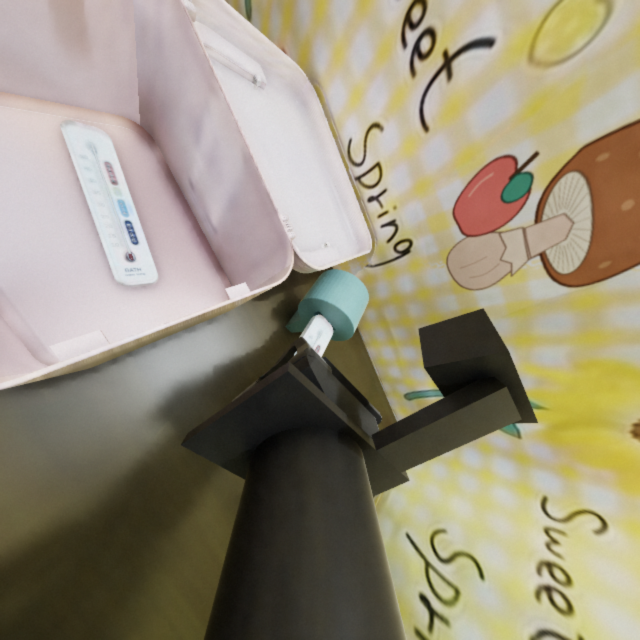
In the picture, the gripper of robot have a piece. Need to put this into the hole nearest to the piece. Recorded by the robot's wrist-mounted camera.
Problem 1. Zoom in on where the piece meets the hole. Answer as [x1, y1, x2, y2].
[260, 270, 360, 370]
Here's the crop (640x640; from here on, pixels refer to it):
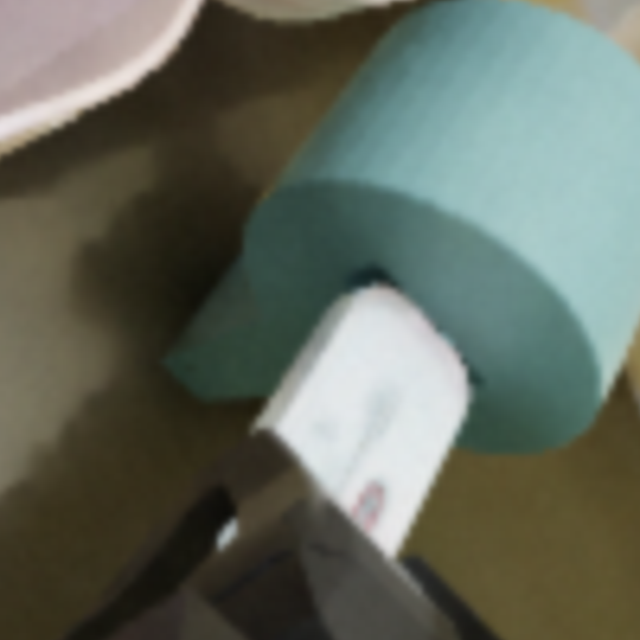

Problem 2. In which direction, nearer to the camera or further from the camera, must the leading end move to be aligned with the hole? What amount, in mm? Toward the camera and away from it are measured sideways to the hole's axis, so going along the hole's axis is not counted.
Further, 2.0 mm

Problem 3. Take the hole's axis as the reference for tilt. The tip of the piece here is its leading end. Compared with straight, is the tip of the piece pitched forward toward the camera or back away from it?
The tip is pitched back away from the camera.

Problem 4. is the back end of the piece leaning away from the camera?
no

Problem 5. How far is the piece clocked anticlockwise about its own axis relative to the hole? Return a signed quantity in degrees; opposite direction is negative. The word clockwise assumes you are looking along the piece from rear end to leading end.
2

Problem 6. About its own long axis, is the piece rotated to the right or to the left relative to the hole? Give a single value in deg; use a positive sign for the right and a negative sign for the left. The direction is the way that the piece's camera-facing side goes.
-2

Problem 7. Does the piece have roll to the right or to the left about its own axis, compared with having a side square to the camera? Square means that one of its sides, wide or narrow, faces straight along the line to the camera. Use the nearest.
Right
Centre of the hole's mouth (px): (412, 331)
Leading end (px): (414, 329)
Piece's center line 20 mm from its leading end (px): (367, 412)
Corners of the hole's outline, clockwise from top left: (336, 276), (379, 263), (488, 385), (443, 392)
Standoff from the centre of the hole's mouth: 0.8 mm
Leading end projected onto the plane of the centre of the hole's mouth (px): (416, 326)
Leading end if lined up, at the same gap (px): (411, 334)
